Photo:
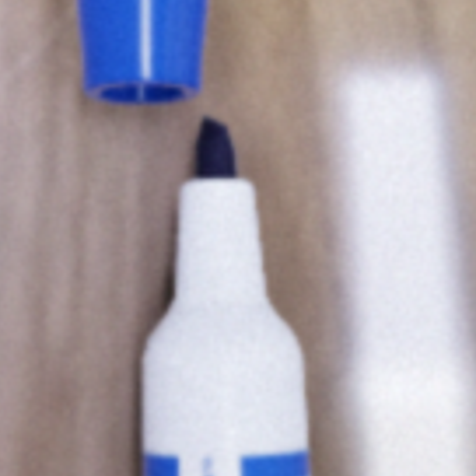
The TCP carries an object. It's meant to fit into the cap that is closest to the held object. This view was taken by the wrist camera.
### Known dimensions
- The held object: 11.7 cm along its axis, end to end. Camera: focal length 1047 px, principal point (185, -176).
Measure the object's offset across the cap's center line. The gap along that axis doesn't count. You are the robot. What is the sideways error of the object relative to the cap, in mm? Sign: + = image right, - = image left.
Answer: +8.6 mm
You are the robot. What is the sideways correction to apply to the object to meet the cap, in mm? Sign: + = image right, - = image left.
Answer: -8.6 mm
